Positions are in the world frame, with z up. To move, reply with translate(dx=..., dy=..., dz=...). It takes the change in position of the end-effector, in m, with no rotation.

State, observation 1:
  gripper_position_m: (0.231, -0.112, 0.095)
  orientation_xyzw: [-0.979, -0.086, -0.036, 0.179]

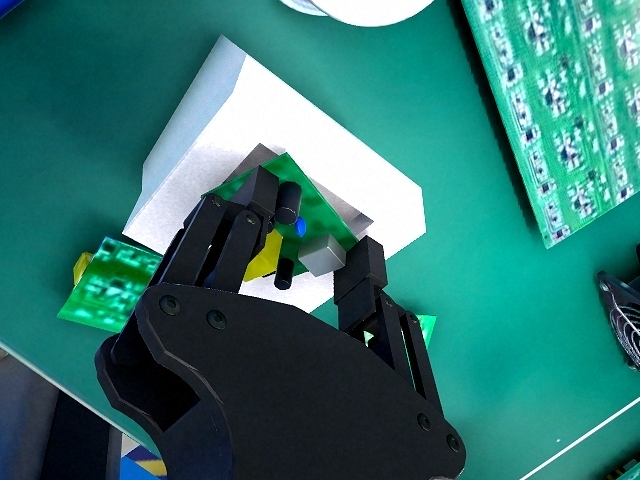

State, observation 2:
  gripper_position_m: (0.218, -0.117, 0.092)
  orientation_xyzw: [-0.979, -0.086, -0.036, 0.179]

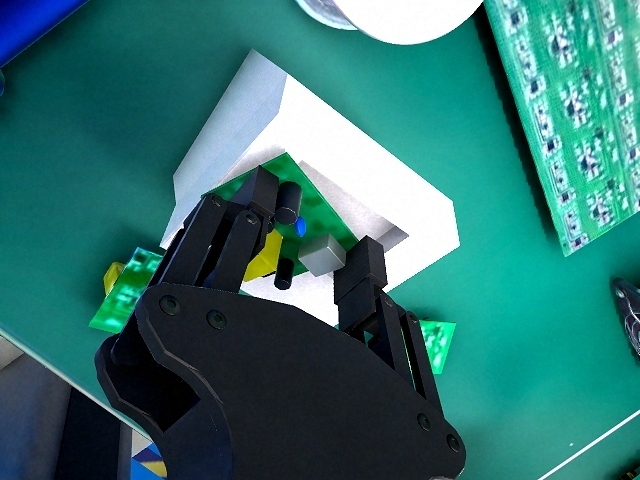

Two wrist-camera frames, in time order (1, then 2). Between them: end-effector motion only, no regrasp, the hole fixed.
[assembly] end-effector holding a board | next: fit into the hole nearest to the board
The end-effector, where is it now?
(0.218, -0.117, 0.092)

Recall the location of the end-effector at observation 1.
(0.231, -0.112, 0.095)

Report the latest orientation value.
[-0.979, -0.086, -0.036, 0.179]
